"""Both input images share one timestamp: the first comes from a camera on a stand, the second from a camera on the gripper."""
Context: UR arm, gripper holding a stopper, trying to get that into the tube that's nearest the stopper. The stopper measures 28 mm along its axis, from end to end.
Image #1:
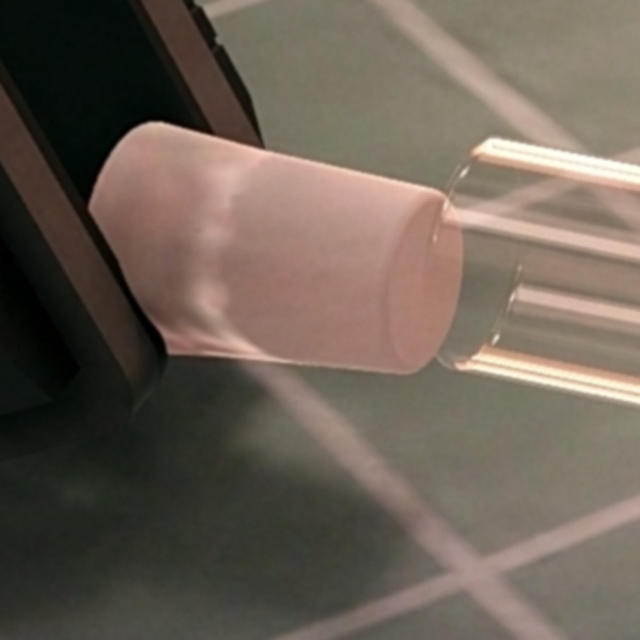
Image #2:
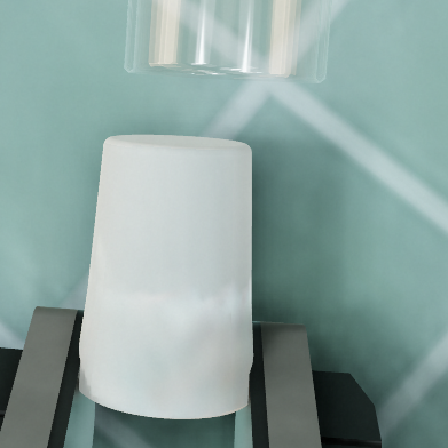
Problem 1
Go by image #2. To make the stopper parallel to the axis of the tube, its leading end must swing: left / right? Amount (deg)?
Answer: 1° right
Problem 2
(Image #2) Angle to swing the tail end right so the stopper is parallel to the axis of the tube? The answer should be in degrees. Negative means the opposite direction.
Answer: -1
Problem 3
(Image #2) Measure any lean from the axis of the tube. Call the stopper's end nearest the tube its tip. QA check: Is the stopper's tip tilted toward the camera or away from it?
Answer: The tip is tilted 2° toward the camera.
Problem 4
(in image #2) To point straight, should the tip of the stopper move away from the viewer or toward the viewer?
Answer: away
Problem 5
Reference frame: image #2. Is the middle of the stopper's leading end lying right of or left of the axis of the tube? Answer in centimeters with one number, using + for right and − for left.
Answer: -0.42
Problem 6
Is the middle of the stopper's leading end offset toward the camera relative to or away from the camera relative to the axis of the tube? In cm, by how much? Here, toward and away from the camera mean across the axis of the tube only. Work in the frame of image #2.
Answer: 0.72 cm away
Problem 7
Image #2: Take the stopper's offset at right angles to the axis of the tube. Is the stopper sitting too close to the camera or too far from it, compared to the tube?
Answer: Too far
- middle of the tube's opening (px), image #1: (473, 251)
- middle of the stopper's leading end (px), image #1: (425, 282)
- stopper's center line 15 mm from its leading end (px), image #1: (267, 257)
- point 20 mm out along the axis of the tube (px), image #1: (259, 208)
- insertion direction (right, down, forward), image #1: [0.93, 0.17, -0.32]
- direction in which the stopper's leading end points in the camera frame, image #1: [0.93, 0.14, -0.33]
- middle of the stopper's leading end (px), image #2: (177, 140)
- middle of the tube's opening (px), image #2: (222, 76)
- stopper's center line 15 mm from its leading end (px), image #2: (169, 275)
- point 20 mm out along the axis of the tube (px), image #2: (208, 272)
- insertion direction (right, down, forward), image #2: [0.06, -0.99, -0.09]
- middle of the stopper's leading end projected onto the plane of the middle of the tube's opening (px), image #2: (182, 75)
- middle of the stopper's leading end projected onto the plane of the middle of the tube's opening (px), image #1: (500, 297)
